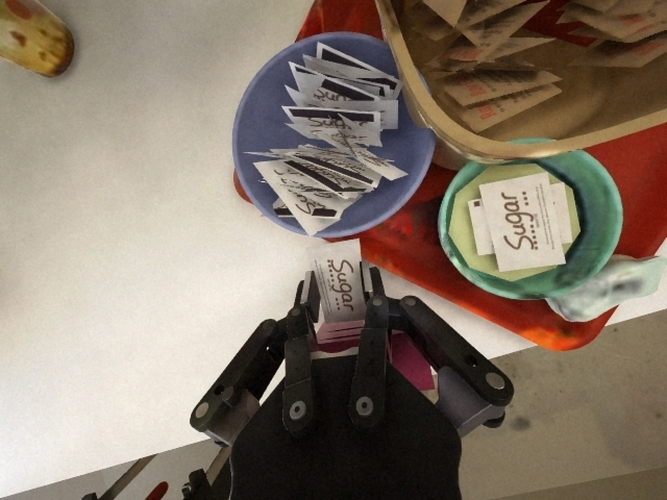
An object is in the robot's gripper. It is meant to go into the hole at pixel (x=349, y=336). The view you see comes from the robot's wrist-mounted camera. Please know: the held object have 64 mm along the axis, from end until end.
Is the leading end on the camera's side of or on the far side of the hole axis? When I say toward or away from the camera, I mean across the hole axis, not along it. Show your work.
Leading end at (346, 321), hole at (349, 336)
Gap along the axis ≈ 3.0 mm
Pushed straight in, it lands at (346, 325)
Its miss has a component of 11.1 px away from the camera
Scale that way ≈ 0.49 px/mm
Offset = 11.1 / 0.49 = 22.7 mm
Answer: far side
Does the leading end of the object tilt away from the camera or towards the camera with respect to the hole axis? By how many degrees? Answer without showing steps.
7° away
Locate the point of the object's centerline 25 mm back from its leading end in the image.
(340, 291)
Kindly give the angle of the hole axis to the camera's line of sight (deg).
69
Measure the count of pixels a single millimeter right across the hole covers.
1.4
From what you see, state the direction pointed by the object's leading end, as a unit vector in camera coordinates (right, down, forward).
[0.18, 0.98, 0.11]
